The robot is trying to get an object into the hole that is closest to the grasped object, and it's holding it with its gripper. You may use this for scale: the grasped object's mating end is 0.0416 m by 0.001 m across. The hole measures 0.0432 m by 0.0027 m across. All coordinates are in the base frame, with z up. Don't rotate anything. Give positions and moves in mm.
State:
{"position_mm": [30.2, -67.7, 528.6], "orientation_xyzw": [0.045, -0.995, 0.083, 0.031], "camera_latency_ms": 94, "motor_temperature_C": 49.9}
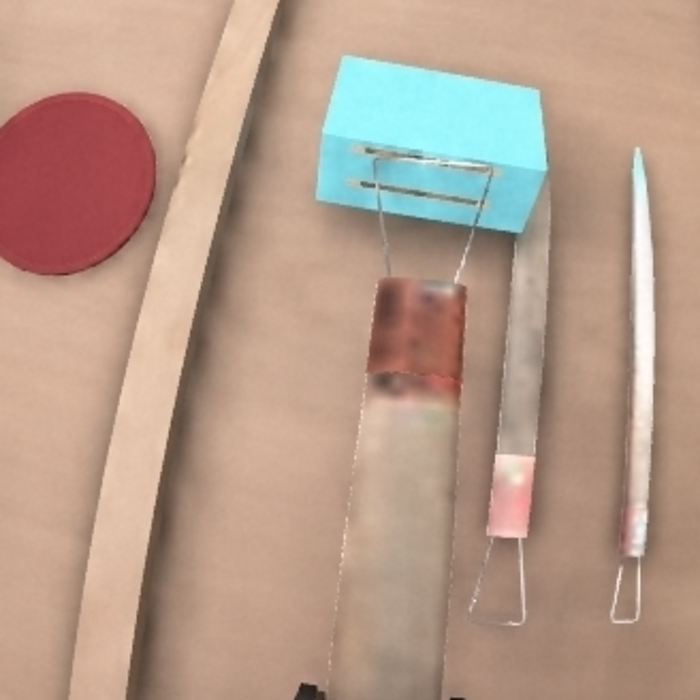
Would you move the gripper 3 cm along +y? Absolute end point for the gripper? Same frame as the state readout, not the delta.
[30.2, -37.7, 528.6]
